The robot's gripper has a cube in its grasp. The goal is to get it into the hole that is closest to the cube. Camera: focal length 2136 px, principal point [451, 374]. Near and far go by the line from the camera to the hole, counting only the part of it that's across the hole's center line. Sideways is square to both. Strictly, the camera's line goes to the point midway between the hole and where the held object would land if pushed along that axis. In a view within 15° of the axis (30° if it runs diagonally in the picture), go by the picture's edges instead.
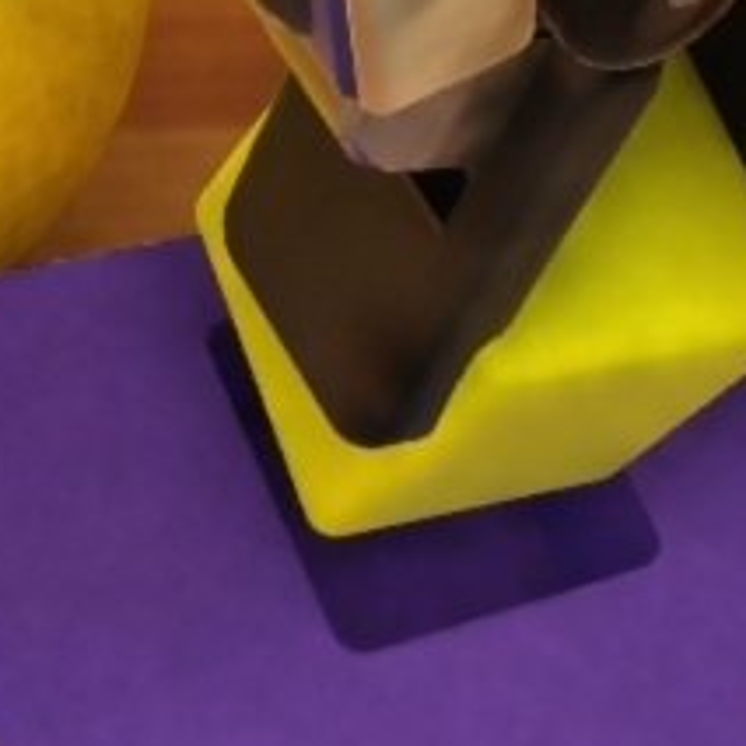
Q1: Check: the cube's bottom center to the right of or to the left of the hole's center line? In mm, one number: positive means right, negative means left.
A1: -6.4
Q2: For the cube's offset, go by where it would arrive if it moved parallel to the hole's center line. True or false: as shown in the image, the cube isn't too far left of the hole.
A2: False
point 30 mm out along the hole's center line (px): [570, 236]
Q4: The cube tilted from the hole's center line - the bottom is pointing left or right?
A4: left
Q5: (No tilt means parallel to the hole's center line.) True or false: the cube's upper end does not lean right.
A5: false
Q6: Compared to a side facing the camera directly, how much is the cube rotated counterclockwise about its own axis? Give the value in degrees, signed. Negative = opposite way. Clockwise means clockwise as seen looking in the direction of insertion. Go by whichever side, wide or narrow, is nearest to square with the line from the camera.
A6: -29
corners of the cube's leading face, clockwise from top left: [181, 206], [480, 174], [609, 482], [308, 548]
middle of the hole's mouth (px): [436, 443]
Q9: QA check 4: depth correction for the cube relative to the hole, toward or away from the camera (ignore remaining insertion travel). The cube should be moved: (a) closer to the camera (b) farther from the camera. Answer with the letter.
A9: a
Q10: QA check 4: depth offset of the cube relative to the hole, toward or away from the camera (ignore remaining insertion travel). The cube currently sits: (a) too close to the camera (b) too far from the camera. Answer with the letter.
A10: b
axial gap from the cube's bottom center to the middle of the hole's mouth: 6.7 mm
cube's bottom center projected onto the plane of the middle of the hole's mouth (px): [376, 390]
